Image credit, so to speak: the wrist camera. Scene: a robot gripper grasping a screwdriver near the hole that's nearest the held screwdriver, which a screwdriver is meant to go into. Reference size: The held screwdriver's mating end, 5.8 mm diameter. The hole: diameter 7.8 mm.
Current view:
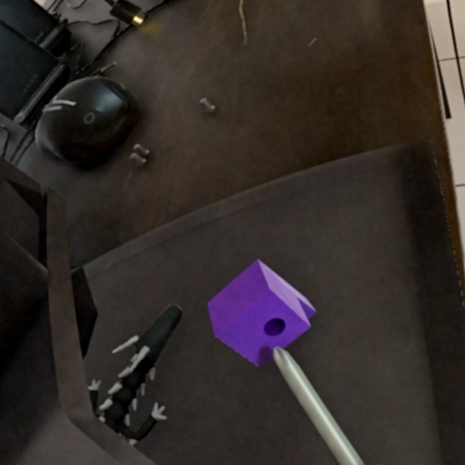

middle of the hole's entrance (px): (274, 327)
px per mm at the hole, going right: 3.0
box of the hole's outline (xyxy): [263, 318, 285, 336]
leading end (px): (275, 347)
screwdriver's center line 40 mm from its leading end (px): (339, 445)

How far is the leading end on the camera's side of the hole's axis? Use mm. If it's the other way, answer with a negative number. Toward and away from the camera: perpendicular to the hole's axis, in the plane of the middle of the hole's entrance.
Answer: -1

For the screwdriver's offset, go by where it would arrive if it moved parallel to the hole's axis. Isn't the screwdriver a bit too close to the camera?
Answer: No
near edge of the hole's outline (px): (271, 319)
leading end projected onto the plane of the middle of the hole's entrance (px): (269, 331)

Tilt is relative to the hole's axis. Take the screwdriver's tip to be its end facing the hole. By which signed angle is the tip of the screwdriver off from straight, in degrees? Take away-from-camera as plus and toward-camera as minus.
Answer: -16°

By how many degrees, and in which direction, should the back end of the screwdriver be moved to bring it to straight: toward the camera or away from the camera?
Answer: 16°, toward the camera

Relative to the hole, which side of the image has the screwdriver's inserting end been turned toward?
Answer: Left

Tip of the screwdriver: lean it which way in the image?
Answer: Right
